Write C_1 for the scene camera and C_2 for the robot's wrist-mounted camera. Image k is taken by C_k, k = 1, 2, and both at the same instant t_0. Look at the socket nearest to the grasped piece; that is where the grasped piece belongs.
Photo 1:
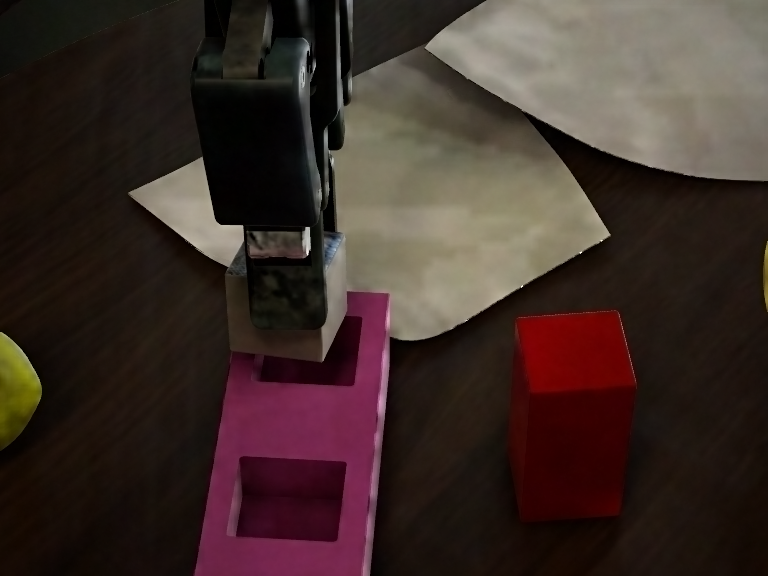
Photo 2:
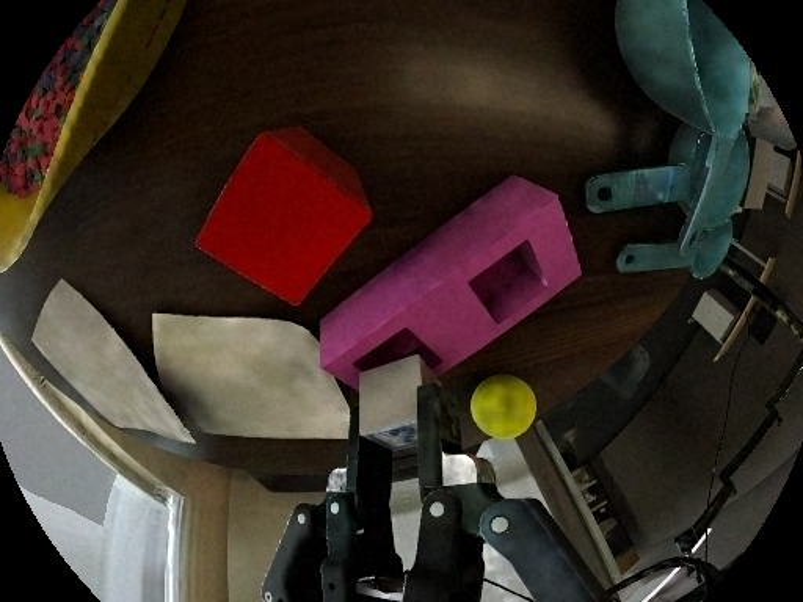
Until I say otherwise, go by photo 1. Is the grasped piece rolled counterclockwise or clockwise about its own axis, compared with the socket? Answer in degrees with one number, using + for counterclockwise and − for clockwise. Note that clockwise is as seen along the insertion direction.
-10

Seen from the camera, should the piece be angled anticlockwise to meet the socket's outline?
Yes

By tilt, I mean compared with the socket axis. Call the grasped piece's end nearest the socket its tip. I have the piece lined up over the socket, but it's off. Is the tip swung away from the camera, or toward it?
Toward the camera.

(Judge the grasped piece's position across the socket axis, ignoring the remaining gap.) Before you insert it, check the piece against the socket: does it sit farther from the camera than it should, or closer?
Farther

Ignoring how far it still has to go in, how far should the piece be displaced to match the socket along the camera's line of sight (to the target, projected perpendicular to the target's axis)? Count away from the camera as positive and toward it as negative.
-4.2 mm

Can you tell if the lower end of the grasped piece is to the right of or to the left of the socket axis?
Left

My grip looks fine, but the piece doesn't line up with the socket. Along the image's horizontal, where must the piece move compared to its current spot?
To the right of it.

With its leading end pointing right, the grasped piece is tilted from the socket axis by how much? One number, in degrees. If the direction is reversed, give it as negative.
1

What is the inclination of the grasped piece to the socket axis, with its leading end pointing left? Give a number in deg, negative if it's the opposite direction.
-1
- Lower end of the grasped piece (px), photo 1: (289, 331)
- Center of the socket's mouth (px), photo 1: (307, 348)
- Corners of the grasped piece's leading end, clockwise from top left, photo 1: (256, 300), (348, 311), (323, 364), (229, 352)
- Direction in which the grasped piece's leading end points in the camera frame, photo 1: [0.03, 0.82, 0.57]
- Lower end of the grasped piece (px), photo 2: (402, 378)
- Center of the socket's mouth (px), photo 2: (399, 363)
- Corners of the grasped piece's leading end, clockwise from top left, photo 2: (358, 372), (417, 352), (441, 382), (389, 398)
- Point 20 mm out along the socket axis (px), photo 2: (409, 400)
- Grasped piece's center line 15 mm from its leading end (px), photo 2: (405, 408)
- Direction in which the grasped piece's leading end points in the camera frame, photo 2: [-0.09, -0.69, 0.72]
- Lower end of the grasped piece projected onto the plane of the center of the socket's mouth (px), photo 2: (400, 372)
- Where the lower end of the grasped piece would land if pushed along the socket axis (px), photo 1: (289, 338)

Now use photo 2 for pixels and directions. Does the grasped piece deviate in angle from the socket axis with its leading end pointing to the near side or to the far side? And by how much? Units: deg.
7 degrees to the near side

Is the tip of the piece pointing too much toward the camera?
Yes

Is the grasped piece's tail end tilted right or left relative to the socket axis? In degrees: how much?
7 degrees left

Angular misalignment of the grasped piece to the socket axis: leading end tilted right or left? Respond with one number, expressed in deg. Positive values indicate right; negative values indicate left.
7
